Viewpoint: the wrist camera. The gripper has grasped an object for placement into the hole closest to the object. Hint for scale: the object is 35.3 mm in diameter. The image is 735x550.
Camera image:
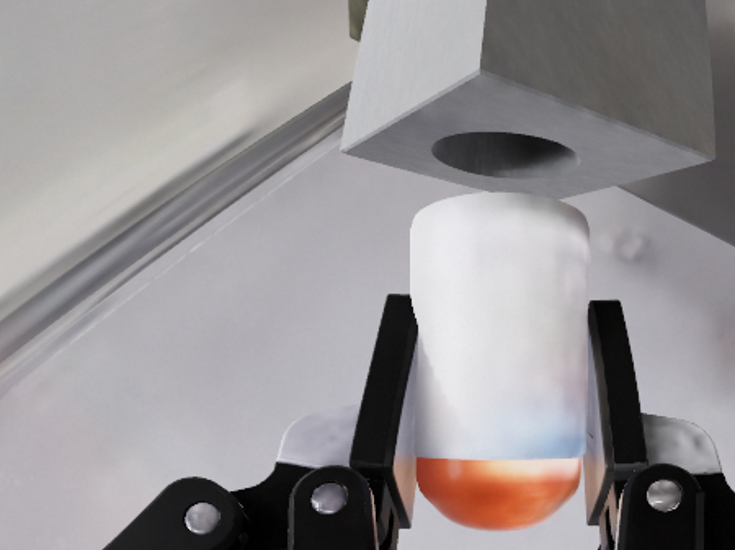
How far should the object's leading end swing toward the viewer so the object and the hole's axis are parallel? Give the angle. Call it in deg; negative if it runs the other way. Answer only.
10.1
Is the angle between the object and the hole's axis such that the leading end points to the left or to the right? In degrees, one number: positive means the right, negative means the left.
-4.4
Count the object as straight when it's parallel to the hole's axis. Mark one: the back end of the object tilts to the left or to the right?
right
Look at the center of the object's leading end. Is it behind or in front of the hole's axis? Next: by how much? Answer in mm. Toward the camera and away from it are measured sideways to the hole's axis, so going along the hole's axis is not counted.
21.6 mm in front
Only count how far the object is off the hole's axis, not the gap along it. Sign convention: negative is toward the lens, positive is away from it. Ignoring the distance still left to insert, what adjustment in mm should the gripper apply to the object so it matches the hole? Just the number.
21.6
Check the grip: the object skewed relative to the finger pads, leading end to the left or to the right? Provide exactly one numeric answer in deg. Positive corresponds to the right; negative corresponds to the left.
-0.5
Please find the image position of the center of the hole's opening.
[505, 157]
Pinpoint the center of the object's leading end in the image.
[500, 226]
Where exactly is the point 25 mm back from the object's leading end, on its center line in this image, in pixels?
[499, 350]
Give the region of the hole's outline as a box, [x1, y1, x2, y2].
[431, 131, 579, 178]
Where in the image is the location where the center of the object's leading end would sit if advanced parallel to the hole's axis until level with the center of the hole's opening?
[508, 126]
